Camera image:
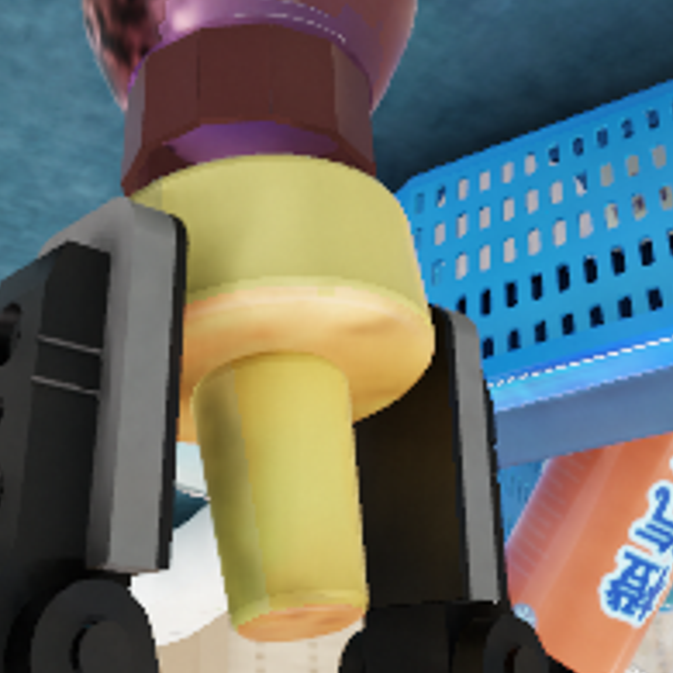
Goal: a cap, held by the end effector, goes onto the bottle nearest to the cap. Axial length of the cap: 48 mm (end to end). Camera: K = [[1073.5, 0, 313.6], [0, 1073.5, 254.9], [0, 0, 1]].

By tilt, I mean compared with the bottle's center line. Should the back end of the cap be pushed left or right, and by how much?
Left, 6°
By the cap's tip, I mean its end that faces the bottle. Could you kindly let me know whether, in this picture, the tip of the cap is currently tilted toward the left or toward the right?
The tip is tilted toward the left.
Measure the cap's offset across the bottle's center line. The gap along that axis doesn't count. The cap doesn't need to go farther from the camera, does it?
Yes, it does.
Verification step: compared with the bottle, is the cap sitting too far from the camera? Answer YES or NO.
NO
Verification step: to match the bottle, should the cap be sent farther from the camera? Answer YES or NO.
YES
